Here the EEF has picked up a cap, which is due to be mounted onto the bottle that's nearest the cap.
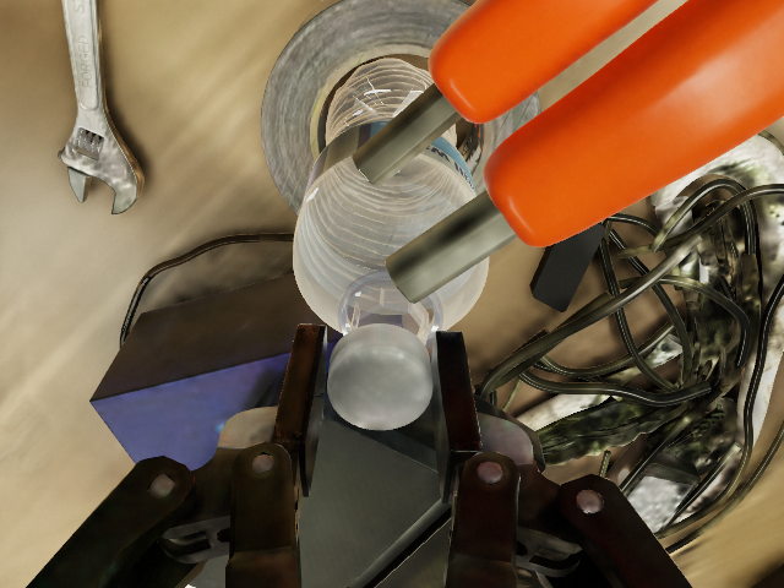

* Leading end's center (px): (380, 366)
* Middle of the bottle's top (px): (388, 336)
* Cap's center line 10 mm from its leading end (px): (379, 391)
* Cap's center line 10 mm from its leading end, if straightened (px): (378, 391)
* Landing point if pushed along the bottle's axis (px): (381, 347)
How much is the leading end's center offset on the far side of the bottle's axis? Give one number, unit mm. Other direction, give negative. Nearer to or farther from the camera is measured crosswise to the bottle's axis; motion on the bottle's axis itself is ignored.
4
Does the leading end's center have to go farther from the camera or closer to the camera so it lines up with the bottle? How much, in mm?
4 mm closer
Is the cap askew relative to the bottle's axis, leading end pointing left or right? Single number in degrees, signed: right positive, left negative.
-1
